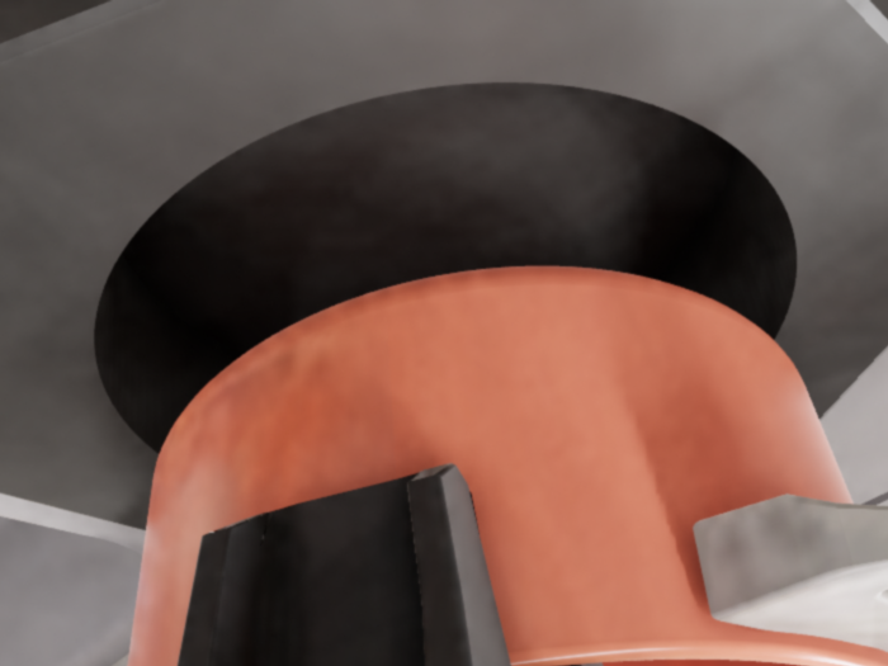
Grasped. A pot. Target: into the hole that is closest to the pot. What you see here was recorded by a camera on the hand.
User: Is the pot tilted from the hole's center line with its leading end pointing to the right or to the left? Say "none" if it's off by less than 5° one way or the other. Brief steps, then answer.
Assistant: Leading end at [474, 455]
10 mm back along its center line: [484, 525]
If it were straight, that would be at [486, 525]
The difference has a component of 1.4 px to the left
At about 8.23 px/mm, that's 1.4 / 8.23 = 0.2 mm
Its tail end leans asin(0.2 / 10) = 1° that way, so its leading end points to the right
Answer: none

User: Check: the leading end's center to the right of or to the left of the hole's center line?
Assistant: Right

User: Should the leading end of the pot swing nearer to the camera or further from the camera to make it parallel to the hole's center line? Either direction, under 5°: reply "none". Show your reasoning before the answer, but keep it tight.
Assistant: If it were straight, the pot would be seen about 60° from end-on
It's seen about 60° from end-on
Its tail end leans 60 - 60 = 0°
Answer: none

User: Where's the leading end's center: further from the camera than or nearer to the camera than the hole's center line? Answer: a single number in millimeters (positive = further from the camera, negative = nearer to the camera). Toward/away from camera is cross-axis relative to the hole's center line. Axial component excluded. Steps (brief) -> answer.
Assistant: Leading end at [474, 455], hole at [447, 355]
Gap along the axis ≈ 8.6 mm
Pushed straight in, it lands at [465, 398]
Its miss has a component of 45.0 px further from the camera
Scale that way ≈ 4.46 px/mm
Offset = 45.0 / 4.46 = 10.1 mm
Answer: 10.1
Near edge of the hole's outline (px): [403, 90]
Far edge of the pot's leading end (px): [492, 576]
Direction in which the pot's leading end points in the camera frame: [-0.09, -0.87, 0.48]
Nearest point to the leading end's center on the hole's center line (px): [456, 414]
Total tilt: 1°
